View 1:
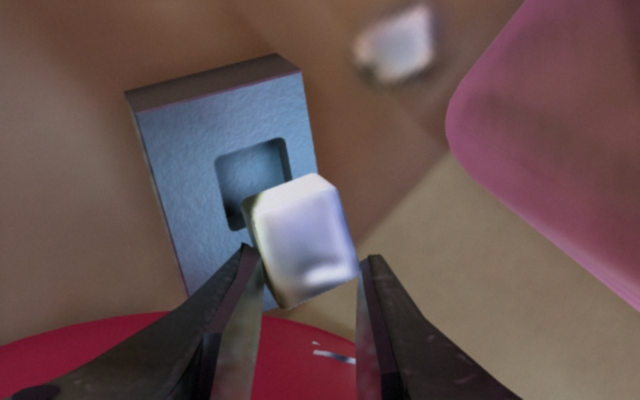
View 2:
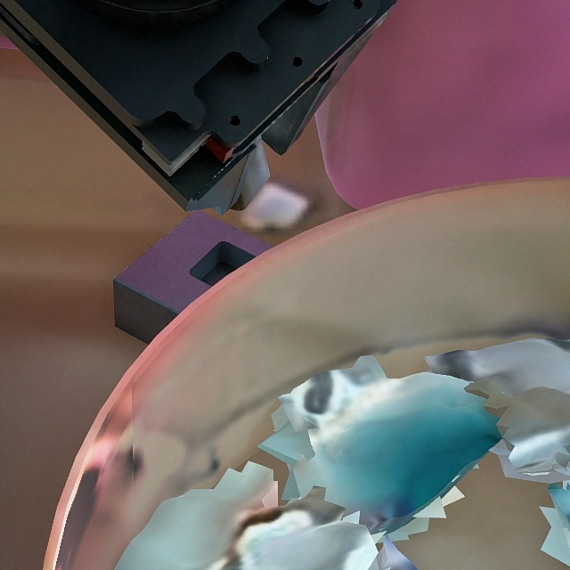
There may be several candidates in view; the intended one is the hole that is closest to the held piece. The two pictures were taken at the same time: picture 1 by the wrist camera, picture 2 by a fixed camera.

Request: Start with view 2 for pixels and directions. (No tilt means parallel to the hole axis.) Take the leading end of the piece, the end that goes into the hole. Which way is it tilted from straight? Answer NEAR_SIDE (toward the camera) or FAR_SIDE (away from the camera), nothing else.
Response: NEAR_SIDE
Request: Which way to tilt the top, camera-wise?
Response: Toward the camera.
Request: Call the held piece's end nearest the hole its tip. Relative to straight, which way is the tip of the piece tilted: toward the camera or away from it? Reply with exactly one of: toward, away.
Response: toward
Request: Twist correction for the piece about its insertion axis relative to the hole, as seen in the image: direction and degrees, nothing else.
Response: clockwise 3°
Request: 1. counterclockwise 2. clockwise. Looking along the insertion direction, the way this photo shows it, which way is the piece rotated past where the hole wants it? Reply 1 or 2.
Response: 1
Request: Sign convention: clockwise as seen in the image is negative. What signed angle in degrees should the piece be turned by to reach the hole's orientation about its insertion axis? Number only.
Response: -3
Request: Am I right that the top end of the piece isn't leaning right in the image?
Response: Yes
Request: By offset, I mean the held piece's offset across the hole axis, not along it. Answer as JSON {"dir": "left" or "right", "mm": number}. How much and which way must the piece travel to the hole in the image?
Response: {"dir": "right", "mm": 2.9}
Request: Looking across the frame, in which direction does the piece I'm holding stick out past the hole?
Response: To the left.
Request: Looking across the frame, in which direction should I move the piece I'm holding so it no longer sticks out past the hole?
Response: To the right.
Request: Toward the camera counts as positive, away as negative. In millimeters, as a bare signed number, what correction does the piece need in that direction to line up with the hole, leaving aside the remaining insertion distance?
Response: 0.6
